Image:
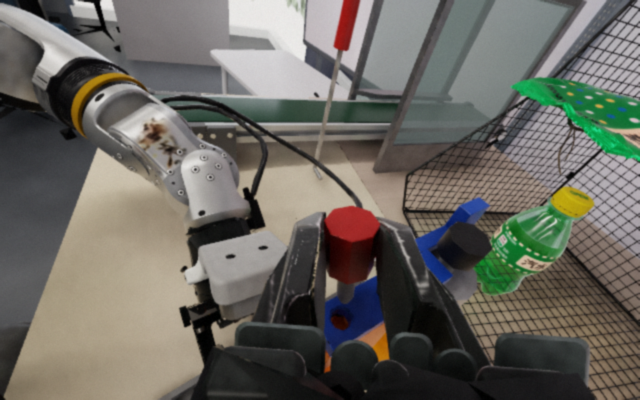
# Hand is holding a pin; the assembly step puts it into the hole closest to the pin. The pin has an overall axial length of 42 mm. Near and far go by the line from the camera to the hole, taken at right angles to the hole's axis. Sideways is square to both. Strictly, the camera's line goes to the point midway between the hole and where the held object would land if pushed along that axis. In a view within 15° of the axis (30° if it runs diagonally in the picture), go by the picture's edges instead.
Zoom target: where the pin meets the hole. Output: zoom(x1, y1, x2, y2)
zoom(290, 220, 410, 340)
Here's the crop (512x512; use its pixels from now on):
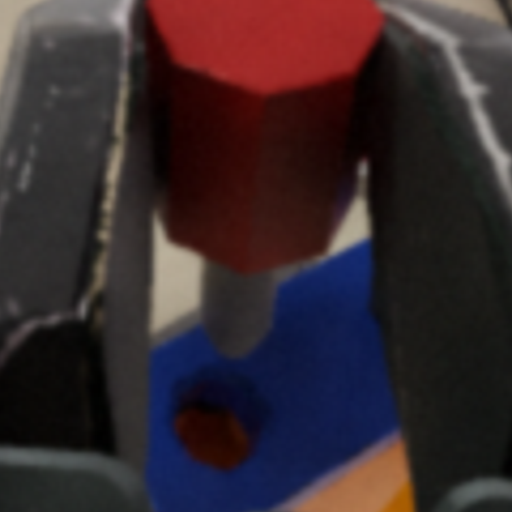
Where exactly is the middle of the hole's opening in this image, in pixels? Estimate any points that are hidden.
(220, 419)
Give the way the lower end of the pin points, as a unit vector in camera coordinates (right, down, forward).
[-0.01, 0.81, 0.58]
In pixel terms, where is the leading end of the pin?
(232, 340)
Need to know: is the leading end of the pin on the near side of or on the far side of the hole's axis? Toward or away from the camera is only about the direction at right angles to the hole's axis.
Far side
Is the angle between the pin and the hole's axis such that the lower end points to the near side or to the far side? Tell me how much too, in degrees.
Near side, 1 degree
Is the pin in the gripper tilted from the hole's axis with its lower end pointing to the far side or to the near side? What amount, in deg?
Near side, 1 degree
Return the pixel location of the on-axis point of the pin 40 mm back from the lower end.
(263, 27)
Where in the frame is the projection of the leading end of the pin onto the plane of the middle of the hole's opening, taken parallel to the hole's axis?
(222, 359)
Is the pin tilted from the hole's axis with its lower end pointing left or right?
Right
